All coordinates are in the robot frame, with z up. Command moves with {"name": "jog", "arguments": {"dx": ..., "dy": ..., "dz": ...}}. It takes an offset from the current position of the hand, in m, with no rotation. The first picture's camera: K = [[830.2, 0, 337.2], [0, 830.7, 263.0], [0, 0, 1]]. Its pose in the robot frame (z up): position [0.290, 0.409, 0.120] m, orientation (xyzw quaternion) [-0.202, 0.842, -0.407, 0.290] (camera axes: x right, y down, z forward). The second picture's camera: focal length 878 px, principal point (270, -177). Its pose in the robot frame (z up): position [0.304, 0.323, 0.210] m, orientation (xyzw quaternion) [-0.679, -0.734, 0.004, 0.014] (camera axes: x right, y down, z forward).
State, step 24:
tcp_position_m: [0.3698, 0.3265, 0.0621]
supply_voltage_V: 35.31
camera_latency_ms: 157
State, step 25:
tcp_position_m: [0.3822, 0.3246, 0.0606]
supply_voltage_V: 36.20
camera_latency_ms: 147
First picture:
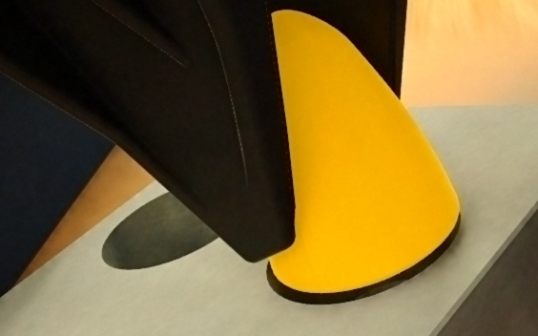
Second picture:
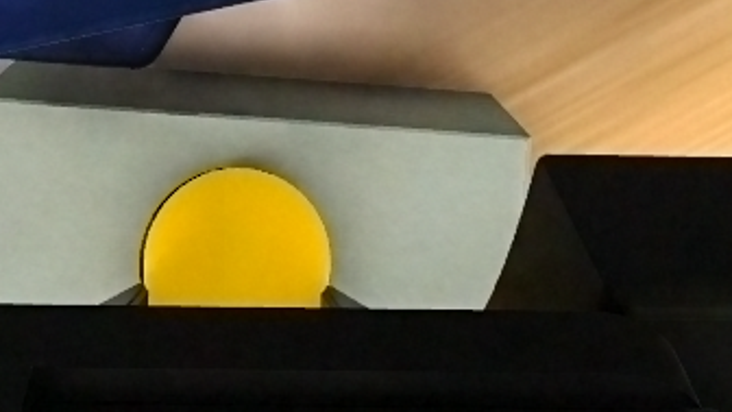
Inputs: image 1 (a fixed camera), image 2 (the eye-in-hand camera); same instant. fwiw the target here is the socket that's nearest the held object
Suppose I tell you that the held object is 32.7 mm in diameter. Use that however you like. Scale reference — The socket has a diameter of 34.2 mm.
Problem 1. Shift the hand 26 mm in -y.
{"name": "jog", "arguments": {"dx": 0.0000, "dy": -0.0260, "dz": 0.0000}}
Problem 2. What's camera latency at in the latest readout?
147 ms
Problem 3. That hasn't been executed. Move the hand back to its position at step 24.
{"name": "jog", "arguments": {"dx": -0.0124, "dy": 0.0019, "dz": 0.0015}}
